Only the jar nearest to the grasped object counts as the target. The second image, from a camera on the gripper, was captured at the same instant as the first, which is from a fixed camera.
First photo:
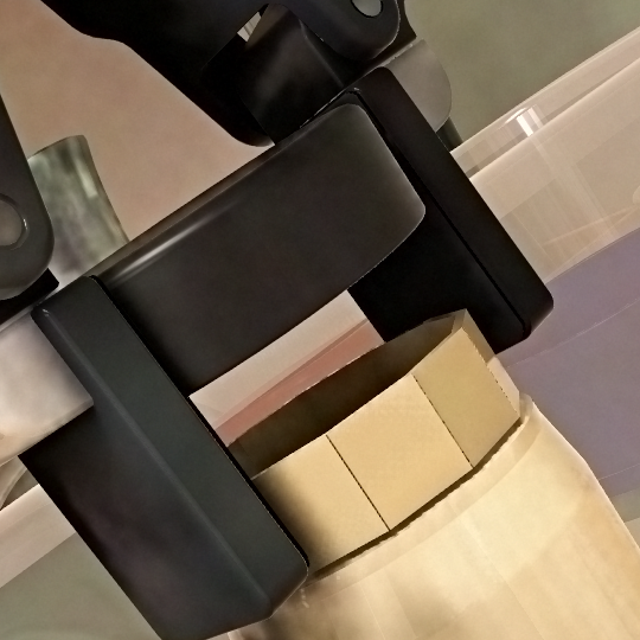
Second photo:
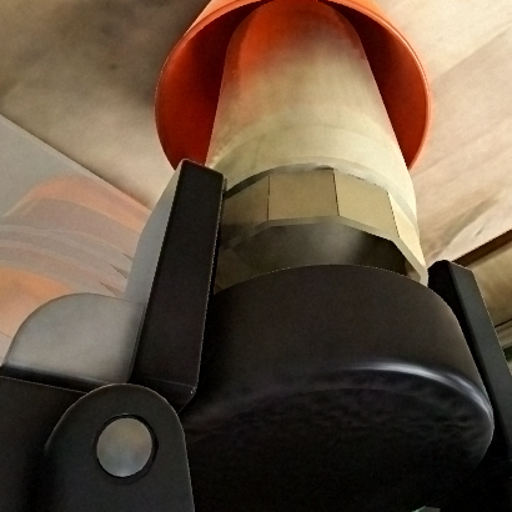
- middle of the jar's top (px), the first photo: (310, 411)
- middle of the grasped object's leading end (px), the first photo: (250, 327)
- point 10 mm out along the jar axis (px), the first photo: (262, 339)
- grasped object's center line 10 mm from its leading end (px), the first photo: (201, 255)
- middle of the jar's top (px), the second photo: (310, 303)
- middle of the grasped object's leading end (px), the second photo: (311, 367)
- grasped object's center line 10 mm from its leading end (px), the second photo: (318, 430)
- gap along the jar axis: 12 mm
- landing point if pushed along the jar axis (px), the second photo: (309, 305)
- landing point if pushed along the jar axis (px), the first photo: (307, 412)
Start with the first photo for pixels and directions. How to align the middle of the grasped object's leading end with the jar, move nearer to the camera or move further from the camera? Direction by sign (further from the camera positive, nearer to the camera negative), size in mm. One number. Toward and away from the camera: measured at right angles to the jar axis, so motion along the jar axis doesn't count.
0
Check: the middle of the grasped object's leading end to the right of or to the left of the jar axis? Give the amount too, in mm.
0 mm
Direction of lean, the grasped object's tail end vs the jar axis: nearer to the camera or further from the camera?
nearer
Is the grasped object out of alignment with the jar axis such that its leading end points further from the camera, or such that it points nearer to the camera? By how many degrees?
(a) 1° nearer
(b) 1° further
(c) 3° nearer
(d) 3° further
d
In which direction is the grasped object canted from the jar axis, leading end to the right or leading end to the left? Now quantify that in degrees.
1° right
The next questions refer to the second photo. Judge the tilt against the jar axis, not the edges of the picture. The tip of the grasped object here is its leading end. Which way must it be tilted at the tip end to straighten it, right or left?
right
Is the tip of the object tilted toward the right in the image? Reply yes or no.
no
